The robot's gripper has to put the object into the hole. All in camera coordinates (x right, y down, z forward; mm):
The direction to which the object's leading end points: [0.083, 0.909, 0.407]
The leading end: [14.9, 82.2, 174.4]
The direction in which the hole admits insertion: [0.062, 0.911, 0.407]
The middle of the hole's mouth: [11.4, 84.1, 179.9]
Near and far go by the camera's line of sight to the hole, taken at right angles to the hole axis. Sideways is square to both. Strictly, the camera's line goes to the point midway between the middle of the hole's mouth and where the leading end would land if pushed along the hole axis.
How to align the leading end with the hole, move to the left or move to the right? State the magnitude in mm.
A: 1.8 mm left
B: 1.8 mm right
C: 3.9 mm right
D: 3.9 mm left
D
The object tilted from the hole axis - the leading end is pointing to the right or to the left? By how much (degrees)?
right, 1.2 deg
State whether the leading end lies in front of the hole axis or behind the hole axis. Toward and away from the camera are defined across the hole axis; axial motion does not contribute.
in front
